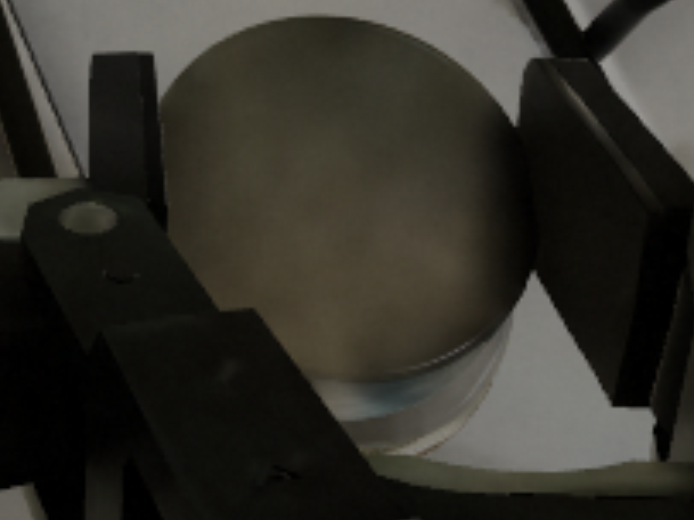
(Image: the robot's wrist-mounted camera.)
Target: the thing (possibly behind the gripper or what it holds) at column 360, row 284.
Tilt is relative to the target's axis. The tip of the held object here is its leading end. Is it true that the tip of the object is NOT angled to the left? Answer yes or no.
no
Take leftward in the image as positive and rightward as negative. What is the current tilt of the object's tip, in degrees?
4°
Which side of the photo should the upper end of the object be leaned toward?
The left.
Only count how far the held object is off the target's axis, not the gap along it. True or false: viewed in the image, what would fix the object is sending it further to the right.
True
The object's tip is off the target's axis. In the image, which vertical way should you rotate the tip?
Up
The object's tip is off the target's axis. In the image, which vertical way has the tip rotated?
Down
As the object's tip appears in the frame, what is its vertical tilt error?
Tip tilted down
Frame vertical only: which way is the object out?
Toward the top
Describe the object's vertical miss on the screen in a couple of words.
Too far up
